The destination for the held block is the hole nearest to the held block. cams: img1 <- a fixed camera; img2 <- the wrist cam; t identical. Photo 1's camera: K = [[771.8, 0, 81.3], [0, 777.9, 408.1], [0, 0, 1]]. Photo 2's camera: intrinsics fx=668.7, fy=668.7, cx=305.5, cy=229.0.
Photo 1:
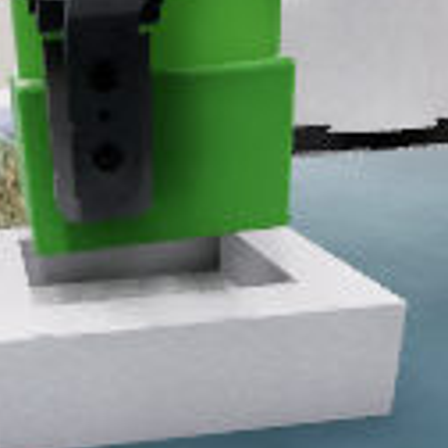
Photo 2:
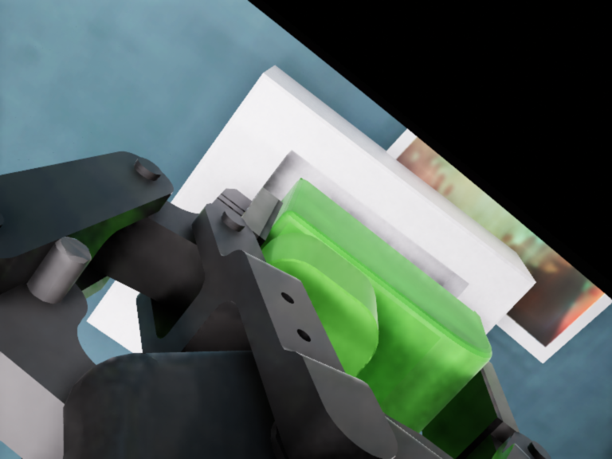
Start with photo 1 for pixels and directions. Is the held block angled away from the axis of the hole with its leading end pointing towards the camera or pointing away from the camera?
Away
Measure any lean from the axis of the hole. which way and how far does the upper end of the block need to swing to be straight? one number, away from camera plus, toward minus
+2.1°
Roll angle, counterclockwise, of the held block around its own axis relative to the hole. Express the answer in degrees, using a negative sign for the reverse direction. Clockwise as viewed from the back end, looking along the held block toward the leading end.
-0.6
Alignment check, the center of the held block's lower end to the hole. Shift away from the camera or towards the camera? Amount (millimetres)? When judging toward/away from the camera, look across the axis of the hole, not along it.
Towards, 4.3 mm
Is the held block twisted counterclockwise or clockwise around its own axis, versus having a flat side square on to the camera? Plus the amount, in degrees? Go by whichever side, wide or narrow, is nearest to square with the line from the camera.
Counterclockwise, 10.4 degrees
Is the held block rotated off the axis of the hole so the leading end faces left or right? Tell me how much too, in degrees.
Right, 1.9 degrees
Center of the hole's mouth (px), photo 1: (141, 258)
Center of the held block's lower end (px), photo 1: (140, 209)
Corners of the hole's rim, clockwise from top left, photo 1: (17, 239), (221, 222), (299, 282), (33, 307)
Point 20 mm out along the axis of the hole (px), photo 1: (140, 184)
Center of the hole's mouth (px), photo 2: (313, 300)
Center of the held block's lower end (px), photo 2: (321, 328)
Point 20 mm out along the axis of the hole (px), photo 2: (309, 329)
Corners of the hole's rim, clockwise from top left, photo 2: (291, 149), (469, 284), (333, 431), (165, 315)
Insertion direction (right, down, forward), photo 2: [0.07, -0.31, 0.95]
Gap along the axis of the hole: 12.4 mm
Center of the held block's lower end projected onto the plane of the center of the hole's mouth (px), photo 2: (323, 309)
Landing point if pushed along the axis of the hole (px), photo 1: (141, 254)
